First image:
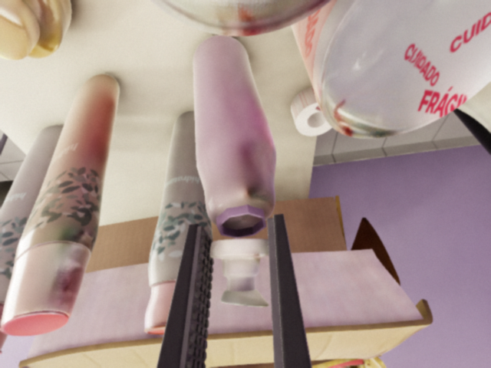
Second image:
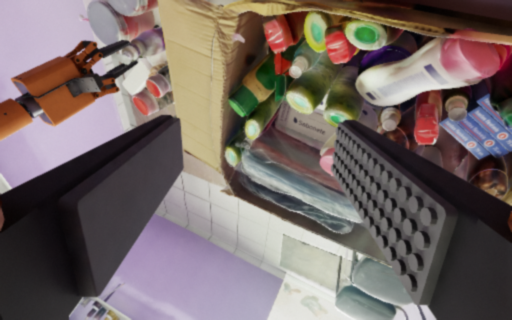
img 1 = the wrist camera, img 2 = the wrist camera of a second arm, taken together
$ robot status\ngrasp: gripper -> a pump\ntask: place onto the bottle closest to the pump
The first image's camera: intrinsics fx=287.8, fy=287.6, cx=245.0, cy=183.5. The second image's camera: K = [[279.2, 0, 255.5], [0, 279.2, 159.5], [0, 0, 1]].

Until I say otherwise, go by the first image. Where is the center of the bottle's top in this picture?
[242, 226]
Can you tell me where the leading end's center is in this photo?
[242, 240]
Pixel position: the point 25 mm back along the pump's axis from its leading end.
[243, 294]
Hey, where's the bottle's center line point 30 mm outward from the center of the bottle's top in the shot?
[249, 284]
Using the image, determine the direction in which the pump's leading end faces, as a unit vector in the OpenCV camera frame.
[-0.03, -0.96, 0.29]
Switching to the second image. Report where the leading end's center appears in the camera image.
[130, 52]
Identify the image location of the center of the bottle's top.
[133, 50]
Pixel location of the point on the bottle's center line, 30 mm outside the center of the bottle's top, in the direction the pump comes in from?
[122, 55]
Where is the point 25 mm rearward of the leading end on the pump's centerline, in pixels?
[125, 58]
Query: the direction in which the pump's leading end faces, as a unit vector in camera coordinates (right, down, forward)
[0.11, -0.72, 0.68]
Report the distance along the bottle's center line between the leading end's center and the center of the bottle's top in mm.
8.0 mm
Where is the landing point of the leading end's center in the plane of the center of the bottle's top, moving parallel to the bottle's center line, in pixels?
[133, 51]
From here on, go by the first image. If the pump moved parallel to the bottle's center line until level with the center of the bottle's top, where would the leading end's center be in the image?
[241, 226]
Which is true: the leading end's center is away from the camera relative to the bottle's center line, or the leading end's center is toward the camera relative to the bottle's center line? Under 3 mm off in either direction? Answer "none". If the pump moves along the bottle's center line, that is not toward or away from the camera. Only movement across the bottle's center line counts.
none
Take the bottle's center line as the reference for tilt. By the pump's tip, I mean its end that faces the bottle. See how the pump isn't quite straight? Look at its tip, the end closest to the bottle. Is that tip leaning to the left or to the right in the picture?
Right
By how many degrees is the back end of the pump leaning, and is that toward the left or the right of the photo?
5°, toward the left.
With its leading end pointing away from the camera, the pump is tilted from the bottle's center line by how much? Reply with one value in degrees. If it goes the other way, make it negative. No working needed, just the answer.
-20
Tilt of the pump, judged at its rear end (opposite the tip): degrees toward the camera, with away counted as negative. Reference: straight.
-20°
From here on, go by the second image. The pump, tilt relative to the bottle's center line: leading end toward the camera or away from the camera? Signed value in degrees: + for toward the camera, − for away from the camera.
-15
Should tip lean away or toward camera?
toward
